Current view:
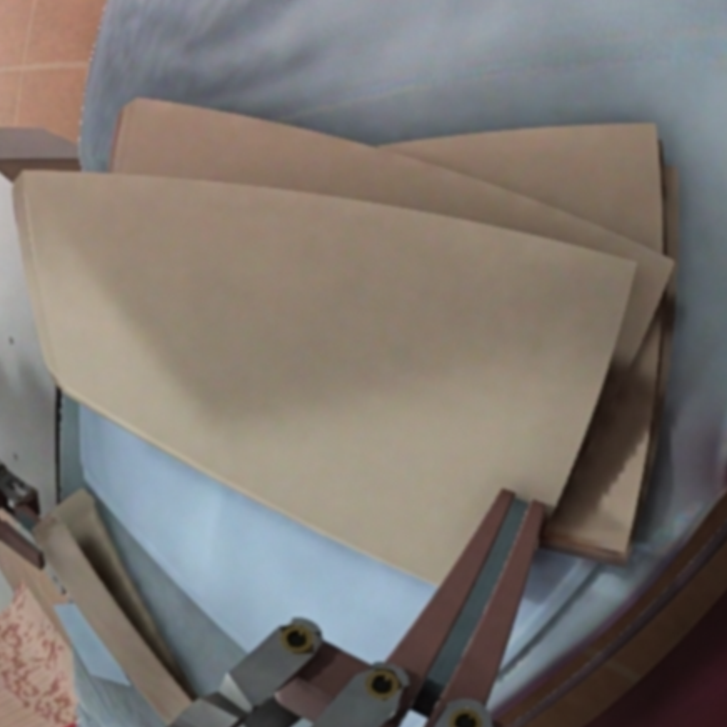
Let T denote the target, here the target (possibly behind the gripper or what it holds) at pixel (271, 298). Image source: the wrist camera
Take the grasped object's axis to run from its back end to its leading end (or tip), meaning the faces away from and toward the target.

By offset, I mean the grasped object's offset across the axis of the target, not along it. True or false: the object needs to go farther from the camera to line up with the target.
False
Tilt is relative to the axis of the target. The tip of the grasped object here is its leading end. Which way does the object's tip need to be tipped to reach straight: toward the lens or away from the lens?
Toward the lens, by 2°.
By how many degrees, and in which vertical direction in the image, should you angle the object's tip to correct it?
13° down
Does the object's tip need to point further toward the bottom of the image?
Yes
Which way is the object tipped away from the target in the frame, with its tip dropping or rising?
rising
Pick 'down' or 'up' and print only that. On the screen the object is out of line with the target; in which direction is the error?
down
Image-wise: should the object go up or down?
Up
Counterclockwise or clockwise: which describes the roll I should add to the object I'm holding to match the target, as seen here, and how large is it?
Clockwise, 7°.
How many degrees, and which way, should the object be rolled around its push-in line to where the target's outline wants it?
7° clockwise.
